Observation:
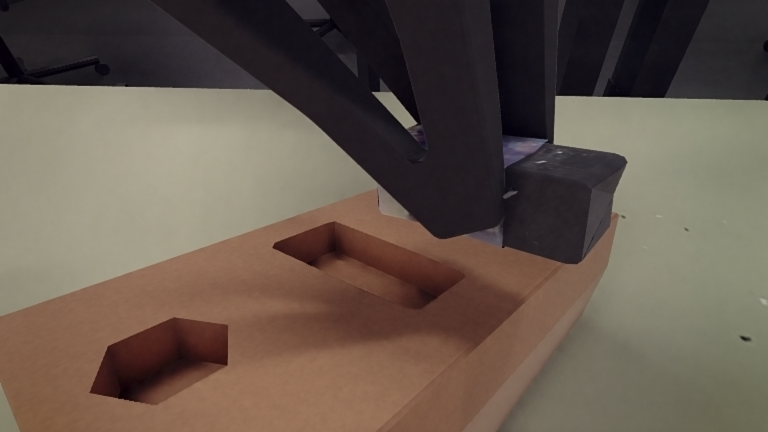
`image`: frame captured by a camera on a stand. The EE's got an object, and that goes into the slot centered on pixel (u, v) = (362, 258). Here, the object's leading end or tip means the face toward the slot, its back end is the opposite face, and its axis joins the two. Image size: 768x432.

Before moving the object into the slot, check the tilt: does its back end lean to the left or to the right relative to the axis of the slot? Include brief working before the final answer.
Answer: Leading end at (483,219)
10 mm back along its center line: (484,170)
If it were straight, that would be at (488,169)
The difference has a component of 3.9 px to the left
At about 5.62 px/mm, that's 3.9 / 5.62 = 0.7 mm
Its back end leans asin(0.7 / 10) = 4° that way, so its leading end points to the right
So: left

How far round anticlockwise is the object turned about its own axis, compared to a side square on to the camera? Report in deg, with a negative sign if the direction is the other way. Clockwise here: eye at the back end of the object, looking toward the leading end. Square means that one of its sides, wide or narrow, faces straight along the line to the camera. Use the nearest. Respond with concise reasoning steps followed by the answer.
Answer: Across its leading end, its midline runs from (401,197) to (595,251)
Square to the camera, that would run from (379,216) to (599,223)
So it's rolled about 30° clockwise
So: -30

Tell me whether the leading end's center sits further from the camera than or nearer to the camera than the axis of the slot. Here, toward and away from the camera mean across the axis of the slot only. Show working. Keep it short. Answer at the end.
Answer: Leading end at (483,219), slot at (362,258)
Gap along the axis ≈ 14.6 mm
Pushed straight in, it lands at (476,286)
Its miss has a component of 22.3 px nearer to the camera
Scale that way ≈ 2.29 px/mm
Offset = 22.3 / 2.29 = 9.7 mm
So: nearer

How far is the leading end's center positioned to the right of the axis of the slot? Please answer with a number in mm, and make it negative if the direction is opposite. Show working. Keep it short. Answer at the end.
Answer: Leading end at (483,219), slot at (362,258)
Gap along the axis ≈ 14.6 mm
Pushed straight in, it lands at (476,286)
Its miss has a component of 114.4 px to the right
Scale that way ≈ 4.66 px/mm
Offset = 114.4 / 4.66 = 24.5 mm
So: 24.5

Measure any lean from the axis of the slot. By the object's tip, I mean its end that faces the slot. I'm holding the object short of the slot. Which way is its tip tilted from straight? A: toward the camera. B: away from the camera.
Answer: B
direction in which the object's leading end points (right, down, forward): [0.07, 0.90, 0.43]
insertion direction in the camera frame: [0.00, 0.93, 0.37]
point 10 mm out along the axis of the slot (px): (362,218)
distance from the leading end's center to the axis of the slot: 26.4 mm
